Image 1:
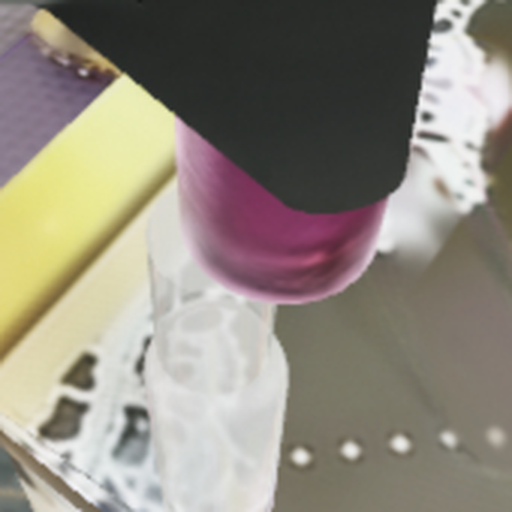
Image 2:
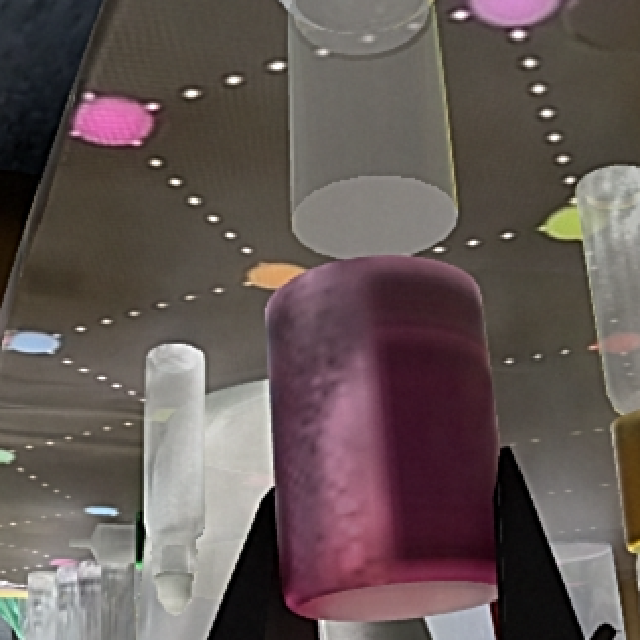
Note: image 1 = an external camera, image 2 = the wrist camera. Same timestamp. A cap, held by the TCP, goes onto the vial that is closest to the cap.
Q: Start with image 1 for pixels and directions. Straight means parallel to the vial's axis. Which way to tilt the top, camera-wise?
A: Toward the camera.
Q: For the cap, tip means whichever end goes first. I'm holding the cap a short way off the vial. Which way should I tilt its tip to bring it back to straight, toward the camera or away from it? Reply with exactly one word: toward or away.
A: away
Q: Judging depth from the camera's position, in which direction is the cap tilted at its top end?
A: Away from the camera's position
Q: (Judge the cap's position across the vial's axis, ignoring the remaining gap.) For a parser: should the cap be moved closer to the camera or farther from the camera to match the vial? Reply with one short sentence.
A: It should be moved farther from the camera.
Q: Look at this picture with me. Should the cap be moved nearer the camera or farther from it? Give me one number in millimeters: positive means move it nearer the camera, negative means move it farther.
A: -1 mm
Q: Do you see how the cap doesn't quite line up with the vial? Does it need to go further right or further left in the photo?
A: It needs to go further left.
